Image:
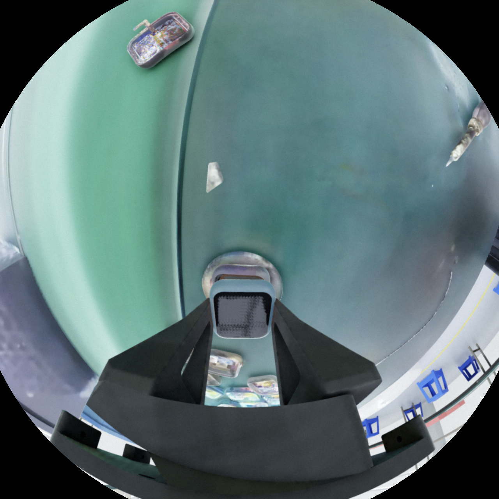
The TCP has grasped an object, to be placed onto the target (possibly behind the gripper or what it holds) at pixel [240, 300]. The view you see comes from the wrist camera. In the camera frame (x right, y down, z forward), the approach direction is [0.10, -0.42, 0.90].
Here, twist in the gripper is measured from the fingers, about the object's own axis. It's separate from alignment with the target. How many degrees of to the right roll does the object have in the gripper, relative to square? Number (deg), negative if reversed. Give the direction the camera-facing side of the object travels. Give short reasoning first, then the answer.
Across its leading end, its midline runs from (212, 306) to (271, 307)
Square in the fingers, that would run from (212, 307) to (271, 306)
So it's rolled about 1° to the right
So: 1
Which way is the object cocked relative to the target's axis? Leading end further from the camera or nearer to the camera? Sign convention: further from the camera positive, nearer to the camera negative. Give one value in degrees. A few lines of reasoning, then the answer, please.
If it were straight, the object would be seen about 43° from end-on
It's seen about 42° from end-on
Its back end leans 43 - 42 = 1° nearer to the camera, so its leading end points further from the camera
So: 1
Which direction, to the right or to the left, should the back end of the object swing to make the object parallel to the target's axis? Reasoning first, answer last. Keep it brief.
Leading end at (242, 307)
10 mm back along its center line: (242, 319)
If it were straight, that would be at (240, 318)
The difference has a component of 2.4 px to the right
At about 1.74 px/mm, that's 2.4 / 1.74 = 1.4 mm
Its back end leans asin(1.4 / 10) = 8° that way, so its leading end points to the left
So: left
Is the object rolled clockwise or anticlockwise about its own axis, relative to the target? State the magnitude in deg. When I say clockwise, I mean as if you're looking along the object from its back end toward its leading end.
clockwise, 3 deg
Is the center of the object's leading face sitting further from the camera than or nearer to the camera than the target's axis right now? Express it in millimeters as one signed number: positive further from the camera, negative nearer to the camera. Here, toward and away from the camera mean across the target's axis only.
-0.5
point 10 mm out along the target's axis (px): (237, 310)
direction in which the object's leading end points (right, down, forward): [-0.04, -0.42, 0.91]
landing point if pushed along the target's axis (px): (243, 300)
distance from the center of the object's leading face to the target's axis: 2.3 mm
